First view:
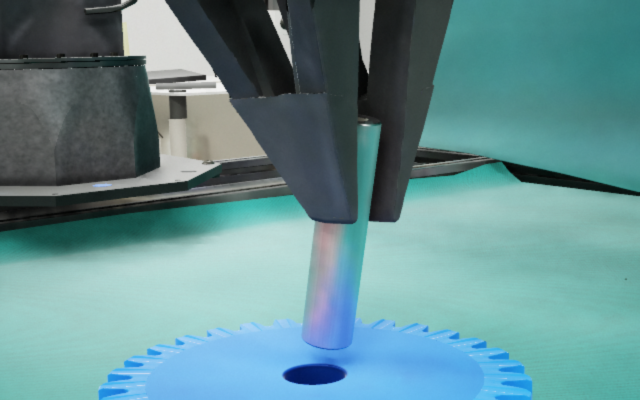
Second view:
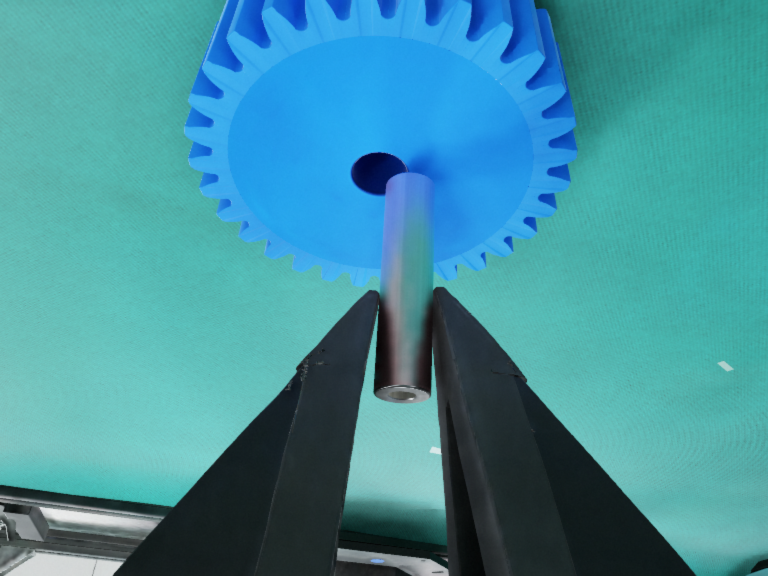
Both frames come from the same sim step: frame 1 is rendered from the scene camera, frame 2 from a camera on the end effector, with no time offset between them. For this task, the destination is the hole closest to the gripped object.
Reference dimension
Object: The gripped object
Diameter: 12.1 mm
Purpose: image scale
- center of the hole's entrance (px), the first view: (314, 373)
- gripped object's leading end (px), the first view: (326, 339)
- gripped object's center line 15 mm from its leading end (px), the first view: (334, 280)
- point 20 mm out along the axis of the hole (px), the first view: (312, 288)
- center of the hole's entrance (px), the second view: (379, 175)
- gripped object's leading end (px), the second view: (410, 186)
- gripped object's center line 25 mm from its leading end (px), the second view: (407, 275)
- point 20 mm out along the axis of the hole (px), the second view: (376, 233)
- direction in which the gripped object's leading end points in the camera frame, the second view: [0.05, -0.89, 0.45]
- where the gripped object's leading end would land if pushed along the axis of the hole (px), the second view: (410, 170)
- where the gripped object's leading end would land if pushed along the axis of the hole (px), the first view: (327, 362)
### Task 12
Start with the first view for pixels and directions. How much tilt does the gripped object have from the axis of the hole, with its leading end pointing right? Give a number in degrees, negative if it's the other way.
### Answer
-8
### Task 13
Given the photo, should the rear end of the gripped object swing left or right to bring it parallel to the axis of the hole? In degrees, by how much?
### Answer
8° left
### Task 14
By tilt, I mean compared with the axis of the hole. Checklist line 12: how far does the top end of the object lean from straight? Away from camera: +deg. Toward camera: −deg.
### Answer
-7°
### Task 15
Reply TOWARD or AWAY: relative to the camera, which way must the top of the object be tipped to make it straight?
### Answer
AWAY
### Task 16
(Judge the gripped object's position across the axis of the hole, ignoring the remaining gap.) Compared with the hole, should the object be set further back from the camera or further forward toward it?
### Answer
Further forward
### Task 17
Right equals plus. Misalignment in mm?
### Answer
2.9 mm
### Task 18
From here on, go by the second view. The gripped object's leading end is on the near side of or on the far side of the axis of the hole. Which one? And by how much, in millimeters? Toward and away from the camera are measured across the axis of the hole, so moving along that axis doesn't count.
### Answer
2.0 mm to the near side
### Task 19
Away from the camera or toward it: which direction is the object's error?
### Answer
Toward the camera.
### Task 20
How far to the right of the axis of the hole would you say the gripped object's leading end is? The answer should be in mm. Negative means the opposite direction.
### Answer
7.8
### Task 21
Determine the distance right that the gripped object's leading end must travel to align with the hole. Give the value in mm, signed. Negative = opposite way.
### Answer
-7.8
